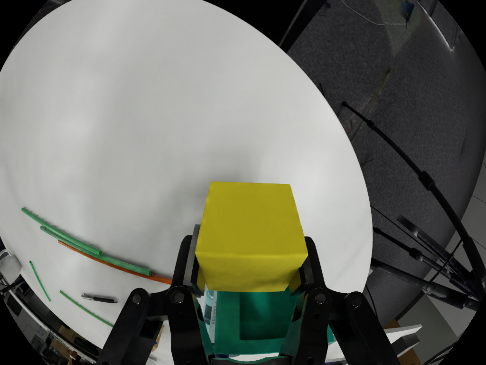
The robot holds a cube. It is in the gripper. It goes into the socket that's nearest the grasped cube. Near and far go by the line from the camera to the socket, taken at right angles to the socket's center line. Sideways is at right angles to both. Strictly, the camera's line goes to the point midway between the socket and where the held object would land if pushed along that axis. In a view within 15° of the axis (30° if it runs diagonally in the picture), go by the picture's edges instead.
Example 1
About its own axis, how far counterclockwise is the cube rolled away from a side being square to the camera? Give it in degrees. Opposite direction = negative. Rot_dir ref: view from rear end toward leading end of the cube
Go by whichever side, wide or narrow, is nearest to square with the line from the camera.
5.3

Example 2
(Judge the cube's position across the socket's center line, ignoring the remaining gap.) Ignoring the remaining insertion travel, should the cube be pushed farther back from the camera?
No.

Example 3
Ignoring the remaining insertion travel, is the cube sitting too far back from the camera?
Yes.

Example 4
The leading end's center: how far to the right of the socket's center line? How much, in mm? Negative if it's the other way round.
-30.1

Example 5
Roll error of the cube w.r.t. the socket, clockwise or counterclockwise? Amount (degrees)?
1.1° clockwise
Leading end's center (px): (246, 259)
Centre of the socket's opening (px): (274, 305)
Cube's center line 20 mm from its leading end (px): (248, 244)
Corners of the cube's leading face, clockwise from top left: (215, 230), (277, 231), (284, 291), (207, 290)
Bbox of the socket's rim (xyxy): [239, 272, 311, 340]
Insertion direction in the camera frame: [-0.04, 0.78, 0.63]
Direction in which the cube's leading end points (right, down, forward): [-0.03, 0.79, 0.62]

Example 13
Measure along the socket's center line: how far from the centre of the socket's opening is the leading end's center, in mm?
Unclear from this far: probably 8 to 23 mm. A closer look would help.
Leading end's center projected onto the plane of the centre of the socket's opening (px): (245, 269)
